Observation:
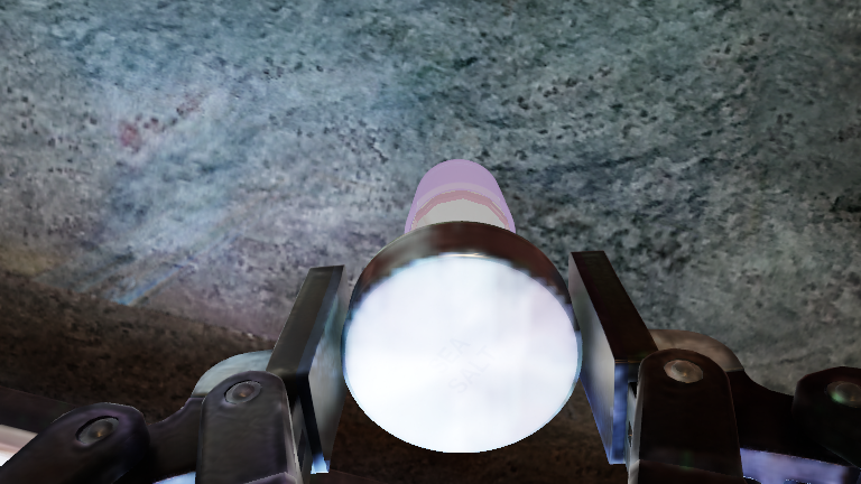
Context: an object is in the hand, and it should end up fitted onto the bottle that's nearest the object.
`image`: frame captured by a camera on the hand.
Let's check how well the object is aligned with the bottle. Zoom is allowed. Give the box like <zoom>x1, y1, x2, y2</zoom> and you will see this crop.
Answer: <zoom>270, 64, 690, 484</zoom>
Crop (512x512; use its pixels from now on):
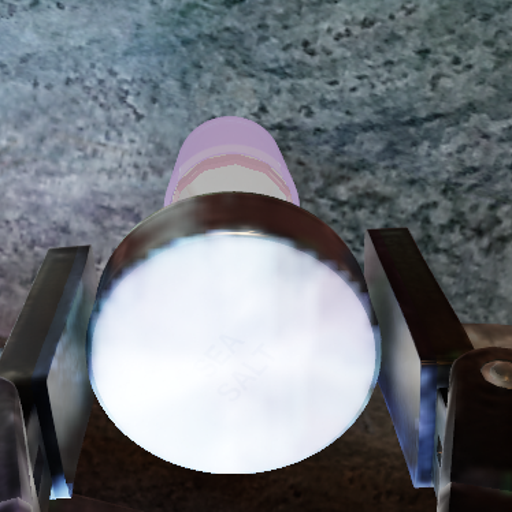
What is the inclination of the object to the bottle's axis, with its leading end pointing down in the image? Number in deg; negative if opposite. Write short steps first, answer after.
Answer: Leading end at (231, 314)
10 mm back along its center line: (232, 348)
If it were straight, that would be at (232, 338)
The difference has a component of 10.6 px down in the image
At about 6.03 px/mm, that's 10.6 / 6.03 = 1.8 mm
Its back end leans asin(1.8 / 10) = 10° that way, so its leading end points up in the image
Answer: -10
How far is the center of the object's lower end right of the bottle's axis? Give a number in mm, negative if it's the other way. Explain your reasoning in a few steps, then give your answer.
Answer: Leading end at (231, 314), bottle at (232, 224)
Gap along the axis ≈ 99.6 mm
Pushed straight on, it lands at (227, 186)
Its miss has a component of 5.0 px left
Scale that way ≈ 3.4 px/mm
Offset = 5.0 / 3.4 = 1.5 mm
Answer: -1.5
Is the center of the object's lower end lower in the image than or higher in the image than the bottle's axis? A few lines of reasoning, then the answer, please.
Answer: Leading end at (231, 314), bottle at (232, 224)
Gap along the axis ≈ 99.6 mm
Pushed straight on, it lands at (227, 186)
Its miss has a component of 37.5 px up in the image
Scale that way ≈ 3.29 px/mm
Offset = 37.5 / 3.29 = 11.4 mm
Answer: Higher
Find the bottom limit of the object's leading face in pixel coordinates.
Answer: (229, 421)
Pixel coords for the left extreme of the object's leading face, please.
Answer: (97, 312)
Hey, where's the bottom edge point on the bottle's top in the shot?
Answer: (231, 285)
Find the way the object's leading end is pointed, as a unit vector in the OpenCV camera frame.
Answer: [0.03, -0.42, 0.91]
